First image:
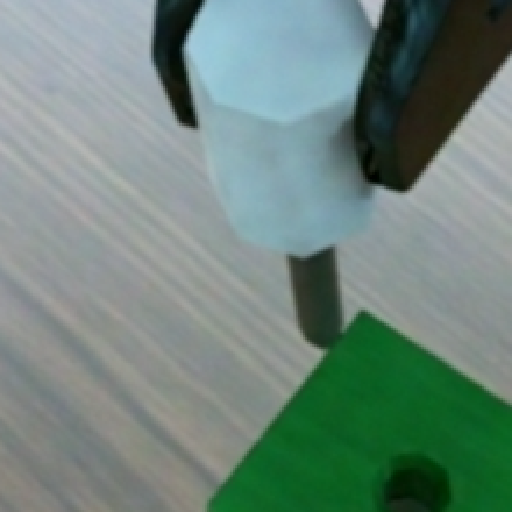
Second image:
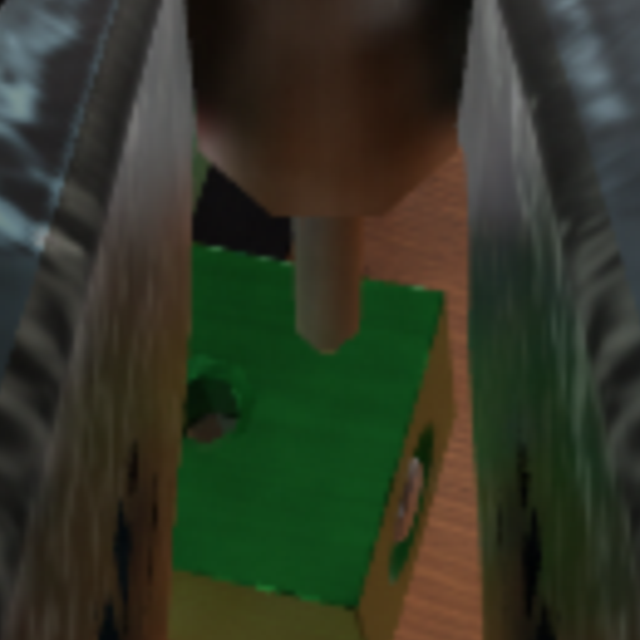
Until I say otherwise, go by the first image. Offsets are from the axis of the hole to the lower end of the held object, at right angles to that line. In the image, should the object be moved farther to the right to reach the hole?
Yes
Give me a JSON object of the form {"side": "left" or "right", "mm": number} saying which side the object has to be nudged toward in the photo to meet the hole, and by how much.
{"side": "right", "mm": 10}
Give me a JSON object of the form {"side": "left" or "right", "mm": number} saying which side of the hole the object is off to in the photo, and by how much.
{"side": "left", "mm": 10}
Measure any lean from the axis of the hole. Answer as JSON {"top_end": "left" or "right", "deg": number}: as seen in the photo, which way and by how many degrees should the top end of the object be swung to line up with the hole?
{"top_end": "right", "deg": 5}
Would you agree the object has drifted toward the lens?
No
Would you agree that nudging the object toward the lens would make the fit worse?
No
